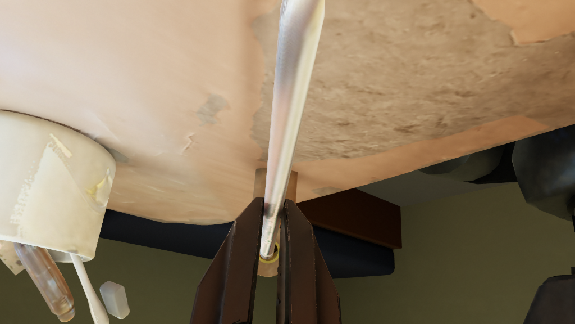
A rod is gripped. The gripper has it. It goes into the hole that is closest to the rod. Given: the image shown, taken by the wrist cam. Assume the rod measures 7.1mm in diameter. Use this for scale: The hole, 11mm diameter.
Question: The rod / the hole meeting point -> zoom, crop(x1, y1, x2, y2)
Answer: crop(210, 200, 310, 300)
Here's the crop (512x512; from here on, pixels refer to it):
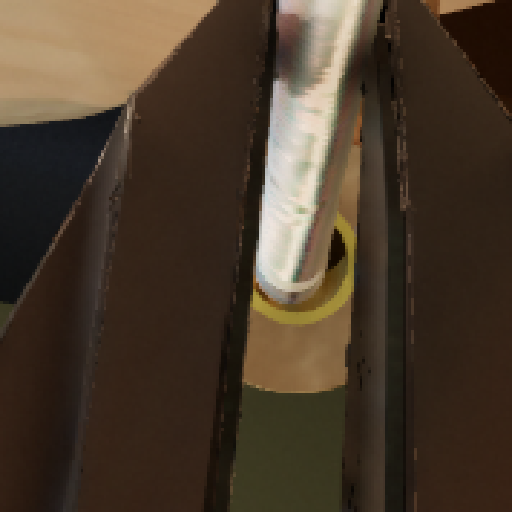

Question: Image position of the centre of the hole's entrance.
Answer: (297, 260)

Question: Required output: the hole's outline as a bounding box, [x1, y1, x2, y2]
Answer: [245, 208, 348, 312]

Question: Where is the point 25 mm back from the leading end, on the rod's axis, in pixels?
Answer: (299, 205)

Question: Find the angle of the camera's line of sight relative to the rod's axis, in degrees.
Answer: 12.8

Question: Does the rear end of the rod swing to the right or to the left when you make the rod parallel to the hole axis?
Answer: Left

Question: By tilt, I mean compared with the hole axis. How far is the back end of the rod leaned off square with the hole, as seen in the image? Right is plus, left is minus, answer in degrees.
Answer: 4.7°

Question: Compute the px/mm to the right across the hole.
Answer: 9.2

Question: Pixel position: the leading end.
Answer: (290, 268)

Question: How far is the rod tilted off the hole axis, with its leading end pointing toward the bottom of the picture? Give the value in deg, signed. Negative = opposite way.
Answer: +22.2

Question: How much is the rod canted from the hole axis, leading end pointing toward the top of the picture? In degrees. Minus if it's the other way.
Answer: -22.2

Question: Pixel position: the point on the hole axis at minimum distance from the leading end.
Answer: (290, 283)

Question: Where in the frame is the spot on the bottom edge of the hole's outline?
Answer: (296, 313)

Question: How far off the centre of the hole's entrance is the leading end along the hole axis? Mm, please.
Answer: Can't tell exactly when looking along the axis: probably 3 to 27 mm. A side view would settle it.

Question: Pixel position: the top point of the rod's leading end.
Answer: (289, 232)

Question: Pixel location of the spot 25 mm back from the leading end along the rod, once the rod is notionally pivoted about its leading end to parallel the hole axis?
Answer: (275, 316)

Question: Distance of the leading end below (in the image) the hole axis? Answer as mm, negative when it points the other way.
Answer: -1.5

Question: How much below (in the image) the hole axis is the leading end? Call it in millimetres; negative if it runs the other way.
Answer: -1.5

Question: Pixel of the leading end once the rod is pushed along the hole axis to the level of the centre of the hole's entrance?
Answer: (296, 246)

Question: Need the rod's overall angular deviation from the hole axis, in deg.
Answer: 22.8
